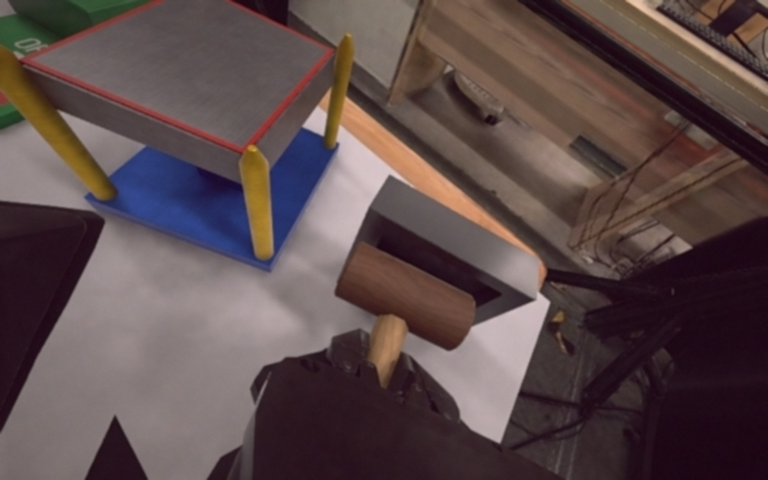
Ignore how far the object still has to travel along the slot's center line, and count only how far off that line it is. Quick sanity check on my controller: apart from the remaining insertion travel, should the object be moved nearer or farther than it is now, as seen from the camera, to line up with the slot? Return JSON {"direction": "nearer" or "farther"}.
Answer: {"direction": "farther"}
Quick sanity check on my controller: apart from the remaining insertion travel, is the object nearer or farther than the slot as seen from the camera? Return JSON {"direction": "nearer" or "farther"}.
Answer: {"direction": "nearer"}
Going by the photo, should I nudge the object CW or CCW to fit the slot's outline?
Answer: Nudge it 2° CW.
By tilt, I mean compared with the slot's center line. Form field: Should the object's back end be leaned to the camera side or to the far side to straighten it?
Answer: The back end should be leaned 9° to the camera side.
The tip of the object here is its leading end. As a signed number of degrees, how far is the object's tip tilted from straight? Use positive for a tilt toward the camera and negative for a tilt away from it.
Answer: +9°
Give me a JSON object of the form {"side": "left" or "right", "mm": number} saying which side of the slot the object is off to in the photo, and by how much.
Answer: {"side": "left", "mm": 11.2}
